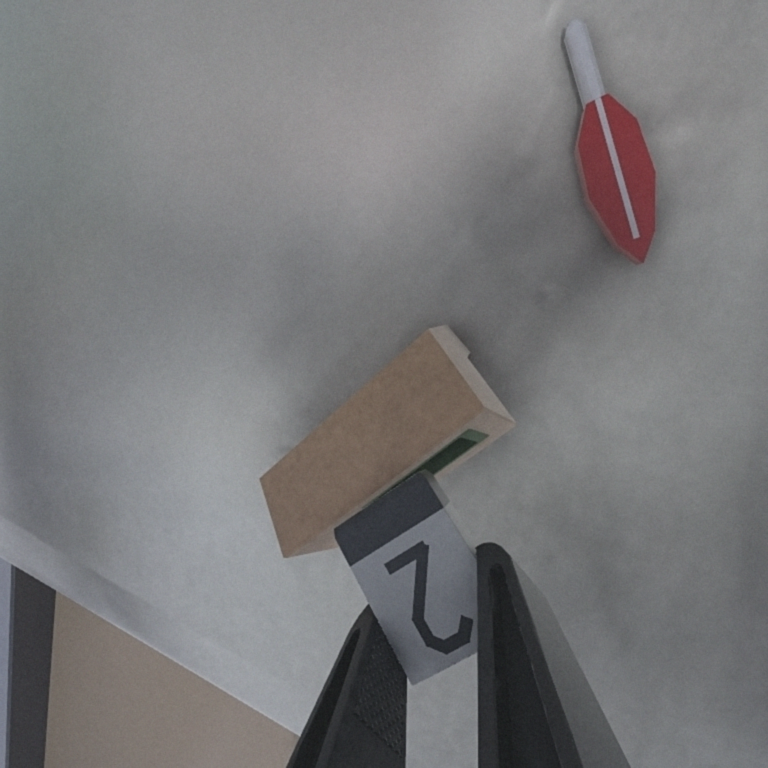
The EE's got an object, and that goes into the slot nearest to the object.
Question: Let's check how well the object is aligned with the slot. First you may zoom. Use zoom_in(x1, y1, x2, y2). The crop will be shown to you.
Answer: zoom_in(120, 318, 570, 768)
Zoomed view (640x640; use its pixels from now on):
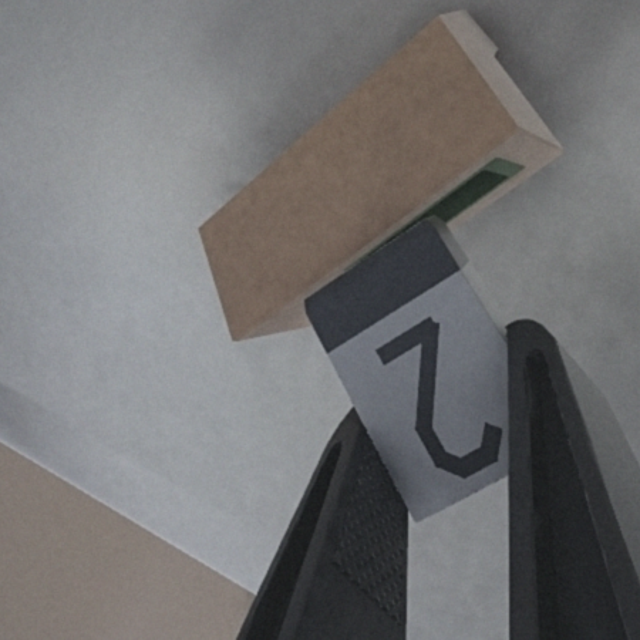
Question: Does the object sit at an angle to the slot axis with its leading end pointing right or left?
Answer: left
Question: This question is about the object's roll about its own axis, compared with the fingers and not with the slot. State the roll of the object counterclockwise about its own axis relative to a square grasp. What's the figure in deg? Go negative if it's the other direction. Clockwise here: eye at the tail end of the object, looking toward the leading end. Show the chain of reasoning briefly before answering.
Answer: Across its leading end, its midline runs from [310, 296] to [432, 214]
Square in the fingers, that would run from [314, 293] to [429, 216]
So it's rolled about 7° clockwise
Answer: -7
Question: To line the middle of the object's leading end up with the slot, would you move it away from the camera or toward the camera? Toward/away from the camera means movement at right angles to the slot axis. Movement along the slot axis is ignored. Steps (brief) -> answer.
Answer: Leading end at [369, 256], slot at [434, 218]
Gap along the axis ≈ 4.6 mm
Pushed straight in, it lands at [358, 232]
Its miss has a component of 24.5 px toward the camera
Scale that way ≈ 1.61 px/mm
Offset = 24.5 / 1.61 = 15.2 mm
Answer: away
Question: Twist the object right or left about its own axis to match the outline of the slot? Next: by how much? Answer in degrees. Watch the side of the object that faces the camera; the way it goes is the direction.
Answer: left, 8 degrees
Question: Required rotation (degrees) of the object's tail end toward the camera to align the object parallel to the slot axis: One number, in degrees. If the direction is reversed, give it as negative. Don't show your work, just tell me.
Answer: 13
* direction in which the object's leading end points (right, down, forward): [-0.52, -0.80, 0.29]
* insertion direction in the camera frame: [-0.43, -0.75, 0.50]
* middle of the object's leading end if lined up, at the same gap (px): [446, 239]
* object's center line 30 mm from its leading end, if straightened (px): [462, 455]
